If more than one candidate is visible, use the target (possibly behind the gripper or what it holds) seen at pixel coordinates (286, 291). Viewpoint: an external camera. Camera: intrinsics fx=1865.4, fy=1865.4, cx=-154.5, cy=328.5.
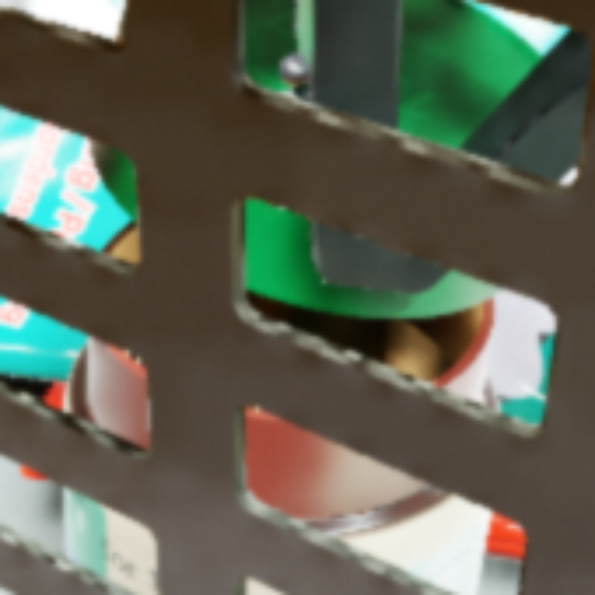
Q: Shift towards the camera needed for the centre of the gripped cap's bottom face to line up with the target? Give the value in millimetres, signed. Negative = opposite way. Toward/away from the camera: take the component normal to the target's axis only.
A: 13.8

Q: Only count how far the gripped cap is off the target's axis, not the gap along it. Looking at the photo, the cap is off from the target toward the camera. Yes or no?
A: No

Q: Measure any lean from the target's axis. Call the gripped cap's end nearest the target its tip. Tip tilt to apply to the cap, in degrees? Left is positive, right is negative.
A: -13°
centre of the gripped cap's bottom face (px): (307, 176)
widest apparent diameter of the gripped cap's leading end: 458 px
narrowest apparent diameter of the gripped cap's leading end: 234 px
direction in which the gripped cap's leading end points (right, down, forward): [-0.14, 0.76, 0.63]
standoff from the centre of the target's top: 11.6 mm
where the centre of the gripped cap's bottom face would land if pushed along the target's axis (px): (302, 239)
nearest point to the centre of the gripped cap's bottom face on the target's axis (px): (290, 227)
